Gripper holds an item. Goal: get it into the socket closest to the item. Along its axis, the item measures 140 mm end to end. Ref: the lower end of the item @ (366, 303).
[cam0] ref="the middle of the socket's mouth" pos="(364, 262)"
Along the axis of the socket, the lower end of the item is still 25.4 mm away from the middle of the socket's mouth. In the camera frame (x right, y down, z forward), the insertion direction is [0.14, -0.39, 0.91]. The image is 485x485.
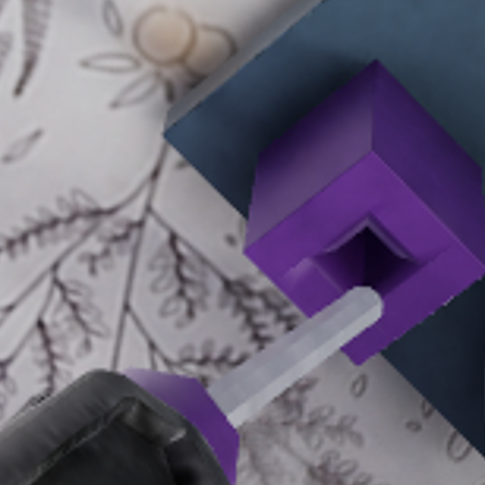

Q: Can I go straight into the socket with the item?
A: No. Tilt the item's tail end 13° right and 19° farther from the camera, pivoting on its leading end. Shift the item 7 mm farther from the camera. Then guide it straight in.
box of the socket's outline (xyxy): [311, 214, 418, 308]
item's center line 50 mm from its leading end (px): (262, 378)
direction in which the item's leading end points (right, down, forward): [0.36, -0.06, 0.93]
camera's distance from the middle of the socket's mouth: 29.5 cm
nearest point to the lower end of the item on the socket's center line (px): (361, 350)
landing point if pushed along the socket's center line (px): (370, 217)
